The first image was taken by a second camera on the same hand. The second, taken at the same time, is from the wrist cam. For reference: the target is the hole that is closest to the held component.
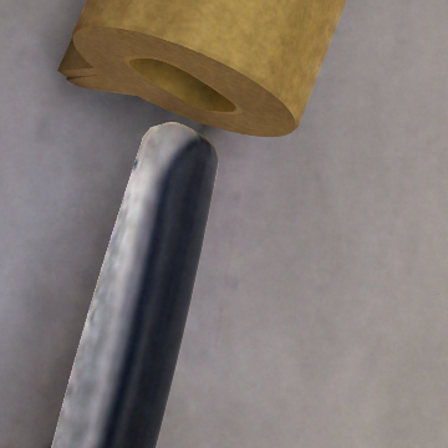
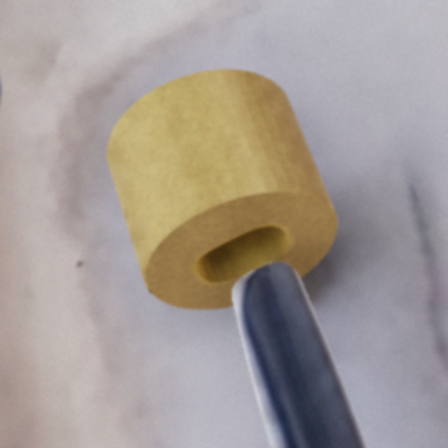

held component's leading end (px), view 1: (186, 130)
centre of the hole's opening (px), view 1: (183, 86)
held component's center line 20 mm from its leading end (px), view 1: (153, 255)
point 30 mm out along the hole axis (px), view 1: (107, 268)
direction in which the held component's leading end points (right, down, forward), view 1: [0.24, -0.91, 0.33]
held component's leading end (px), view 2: (261, 273)
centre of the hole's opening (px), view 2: (242, 255)
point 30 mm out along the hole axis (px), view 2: (294, 398)
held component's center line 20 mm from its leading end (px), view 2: (289, 361)
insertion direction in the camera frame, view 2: [-0.31, -0.85, 0.43]
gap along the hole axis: 6.3 mm
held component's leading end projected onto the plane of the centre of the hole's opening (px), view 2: (251, 245)
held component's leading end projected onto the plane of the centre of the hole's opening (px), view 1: (201, 93)
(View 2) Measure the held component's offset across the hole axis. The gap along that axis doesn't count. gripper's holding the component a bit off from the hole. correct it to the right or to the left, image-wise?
to the left
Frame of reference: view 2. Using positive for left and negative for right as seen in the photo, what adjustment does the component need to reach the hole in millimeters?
+2.0 mm
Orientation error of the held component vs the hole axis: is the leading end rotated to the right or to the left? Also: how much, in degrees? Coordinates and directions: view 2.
1° right
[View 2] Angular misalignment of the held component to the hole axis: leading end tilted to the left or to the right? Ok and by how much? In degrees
1° right
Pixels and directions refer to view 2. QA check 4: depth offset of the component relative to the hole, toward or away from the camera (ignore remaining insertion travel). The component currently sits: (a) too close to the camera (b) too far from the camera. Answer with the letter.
a
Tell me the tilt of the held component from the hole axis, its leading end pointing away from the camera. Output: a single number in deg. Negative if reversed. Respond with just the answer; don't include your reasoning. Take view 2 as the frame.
11
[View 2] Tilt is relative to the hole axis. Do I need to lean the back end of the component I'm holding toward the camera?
No.
